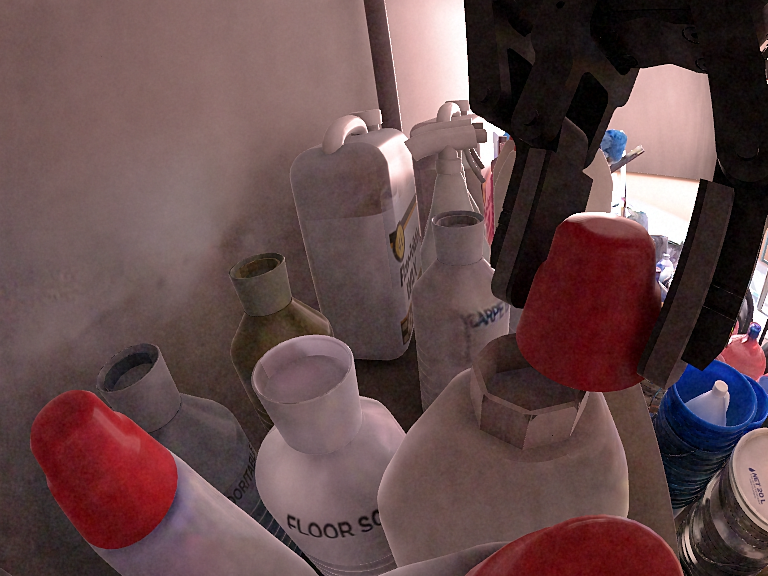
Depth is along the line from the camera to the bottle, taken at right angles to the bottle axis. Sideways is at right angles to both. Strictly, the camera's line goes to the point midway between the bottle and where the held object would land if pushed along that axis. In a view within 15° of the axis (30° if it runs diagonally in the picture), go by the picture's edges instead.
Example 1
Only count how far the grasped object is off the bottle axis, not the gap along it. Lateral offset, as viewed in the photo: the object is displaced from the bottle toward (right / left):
Right
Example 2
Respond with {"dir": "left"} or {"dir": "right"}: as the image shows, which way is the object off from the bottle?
{"dir": "right"}
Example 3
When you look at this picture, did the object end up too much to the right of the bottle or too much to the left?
right
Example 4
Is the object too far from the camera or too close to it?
Too far from the camera, by 9.4 mm.
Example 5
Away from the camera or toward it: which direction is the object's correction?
Toward the camera.
